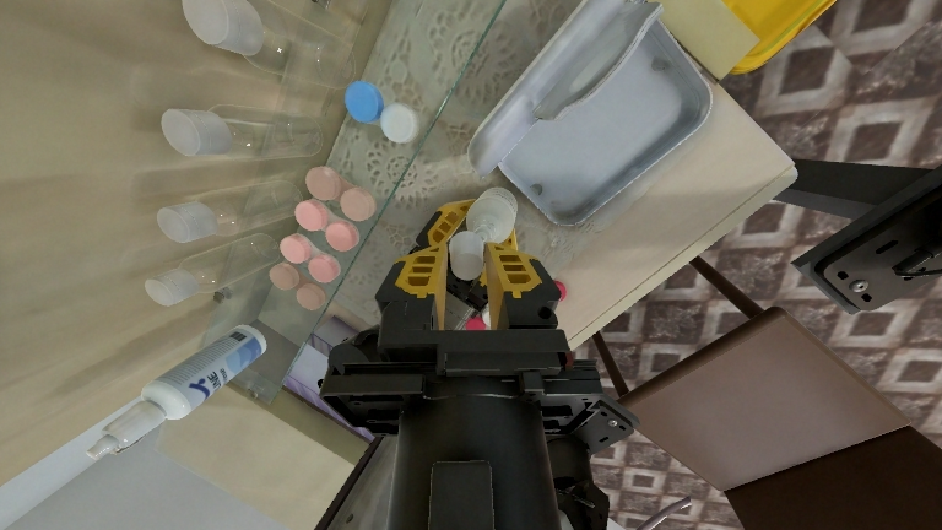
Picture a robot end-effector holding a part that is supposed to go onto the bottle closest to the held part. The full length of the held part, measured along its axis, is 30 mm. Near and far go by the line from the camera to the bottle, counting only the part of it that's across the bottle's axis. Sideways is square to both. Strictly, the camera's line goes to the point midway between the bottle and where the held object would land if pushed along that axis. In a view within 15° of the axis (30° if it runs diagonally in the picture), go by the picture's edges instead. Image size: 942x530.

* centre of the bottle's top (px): (480, 239)
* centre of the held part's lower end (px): (466, 246)
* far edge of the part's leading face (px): (459, 260)
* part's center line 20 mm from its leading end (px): (467, 259)
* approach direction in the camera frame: [0.18, -0.40, 0.90]
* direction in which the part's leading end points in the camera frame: [-0.03, -0.48, 0.88]
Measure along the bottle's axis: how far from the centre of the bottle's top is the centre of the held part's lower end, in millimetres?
Hard to tell at this size: roughly 5 to 27 mm. A closer look would settle it.
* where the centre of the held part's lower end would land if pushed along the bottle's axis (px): (470, 240)
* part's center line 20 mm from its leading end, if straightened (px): (460, 257)
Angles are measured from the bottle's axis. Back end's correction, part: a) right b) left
b
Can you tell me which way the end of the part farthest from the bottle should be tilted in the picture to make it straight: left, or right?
Left
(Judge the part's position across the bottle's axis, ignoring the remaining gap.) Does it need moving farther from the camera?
No.
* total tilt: 13°
